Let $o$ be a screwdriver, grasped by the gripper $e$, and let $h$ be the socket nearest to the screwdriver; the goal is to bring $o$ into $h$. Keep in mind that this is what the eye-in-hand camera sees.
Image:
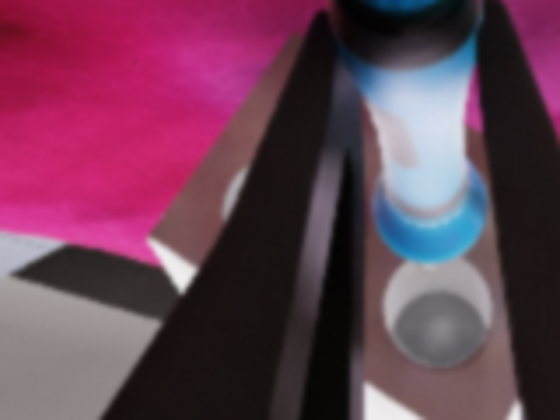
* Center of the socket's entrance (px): [437, 307]
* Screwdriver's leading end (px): [430, 205]
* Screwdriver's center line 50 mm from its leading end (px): [411, 53]
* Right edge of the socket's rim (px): [491, 304]
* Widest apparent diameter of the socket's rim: 116 px
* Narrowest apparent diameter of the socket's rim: 107 px
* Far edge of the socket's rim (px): [433, 251]
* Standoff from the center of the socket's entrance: 31.7 mm
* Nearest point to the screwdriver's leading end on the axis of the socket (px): [433, 243]
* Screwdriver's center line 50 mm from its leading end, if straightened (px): [419, 49]
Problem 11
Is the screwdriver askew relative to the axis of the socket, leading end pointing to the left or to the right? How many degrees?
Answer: Right, 1.1°
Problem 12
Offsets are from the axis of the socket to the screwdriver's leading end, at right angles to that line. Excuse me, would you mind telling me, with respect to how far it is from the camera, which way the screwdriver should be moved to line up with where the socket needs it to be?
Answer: Nearer the camera
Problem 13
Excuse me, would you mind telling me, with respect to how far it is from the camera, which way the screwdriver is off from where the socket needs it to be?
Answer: Too far from the camera
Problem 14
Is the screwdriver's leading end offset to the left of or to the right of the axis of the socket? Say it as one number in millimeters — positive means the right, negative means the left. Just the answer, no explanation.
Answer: -0.1
